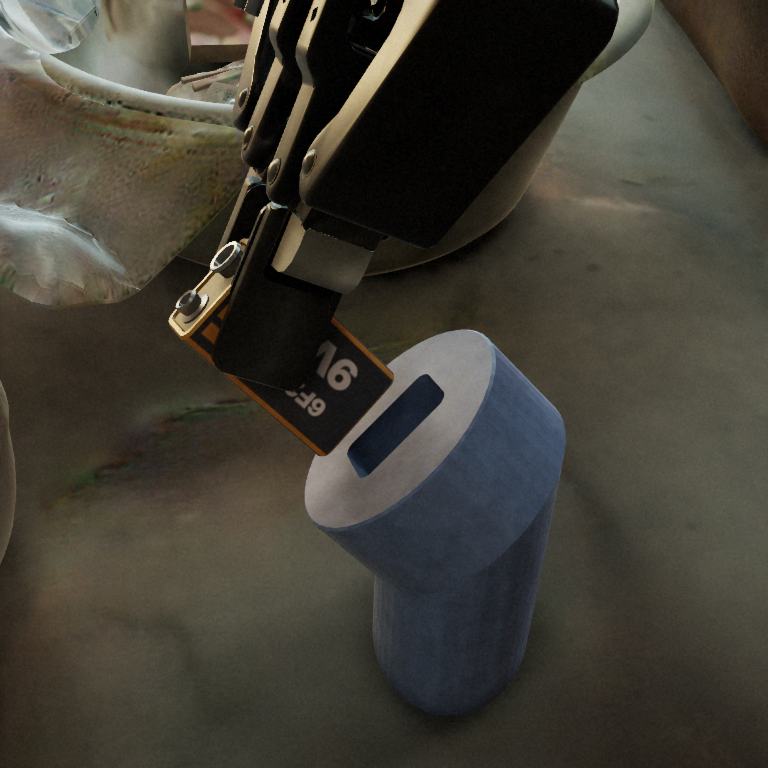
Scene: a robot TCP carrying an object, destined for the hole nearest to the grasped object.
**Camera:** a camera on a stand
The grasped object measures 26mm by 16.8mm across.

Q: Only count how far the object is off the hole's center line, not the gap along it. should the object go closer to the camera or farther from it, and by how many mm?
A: closer to the camera, 5.0 mm

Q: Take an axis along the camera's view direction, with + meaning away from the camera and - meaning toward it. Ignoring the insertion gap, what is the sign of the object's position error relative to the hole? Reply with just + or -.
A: +

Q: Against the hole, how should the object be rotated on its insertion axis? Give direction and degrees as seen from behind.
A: Clockwise 7°

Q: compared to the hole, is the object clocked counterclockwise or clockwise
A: counterclockwise

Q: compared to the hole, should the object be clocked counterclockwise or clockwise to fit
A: clockwise

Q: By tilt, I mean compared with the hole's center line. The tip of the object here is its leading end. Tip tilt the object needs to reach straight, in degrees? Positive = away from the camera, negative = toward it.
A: -6°

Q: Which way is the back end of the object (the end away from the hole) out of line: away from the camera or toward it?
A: Toward it

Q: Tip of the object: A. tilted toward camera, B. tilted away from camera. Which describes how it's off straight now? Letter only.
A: B

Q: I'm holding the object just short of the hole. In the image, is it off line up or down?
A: down

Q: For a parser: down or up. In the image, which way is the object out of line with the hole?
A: down

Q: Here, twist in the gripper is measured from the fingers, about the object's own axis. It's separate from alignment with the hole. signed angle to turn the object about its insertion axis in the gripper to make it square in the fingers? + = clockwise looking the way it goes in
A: +8°

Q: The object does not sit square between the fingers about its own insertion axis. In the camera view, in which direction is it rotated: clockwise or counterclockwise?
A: Counterclockwise
